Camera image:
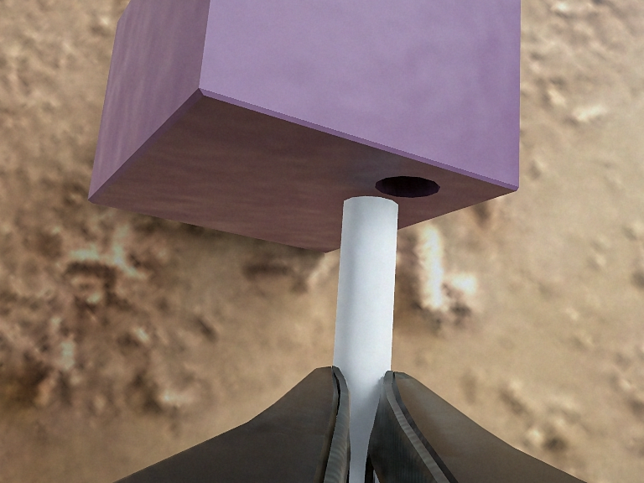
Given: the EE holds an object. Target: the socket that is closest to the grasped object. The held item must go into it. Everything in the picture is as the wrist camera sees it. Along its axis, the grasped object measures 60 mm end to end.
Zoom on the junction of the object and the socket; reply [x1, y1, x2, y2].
[270, 110, 540, 380]
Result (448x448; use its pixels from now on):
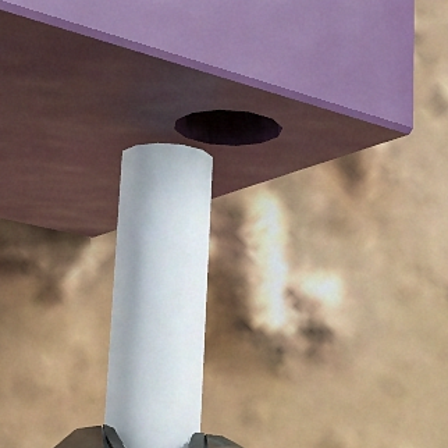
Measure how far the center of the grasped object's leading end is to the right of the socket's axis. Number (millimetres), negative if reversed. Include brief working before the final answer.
Leading end at (166, 157), socket at (227, 128)
Gap along the axis ≈ 2.8 mm
Pushed straight in, it lands at (168, 127)
Its miss has a component of 58.9 px to the left
Scale that way ≈ 11.56 px/mm
Offset = 58.9 / 11.56 = 5.1 mm
Answer: -5.1
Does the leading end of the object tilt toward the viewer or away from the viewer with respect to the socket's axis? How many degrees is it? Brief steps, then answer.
Leading end at (166, 157)
20 mm back along its center line: (153, 389)
If it were straight, that would be at (152, 388)
The difference has a component of 0.0 px away from the viewer
At about 1.44 px/mm, that's 0.0 / 1.44 = 0.0 mm
Its back end leans asin(0.0 / 20) = 0° that way
Answer: 0°
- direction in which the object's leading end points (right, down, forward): [0.07, -0.97, 0.25]
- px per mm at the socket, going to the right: 11.6
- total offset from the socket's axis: 5.1 mm
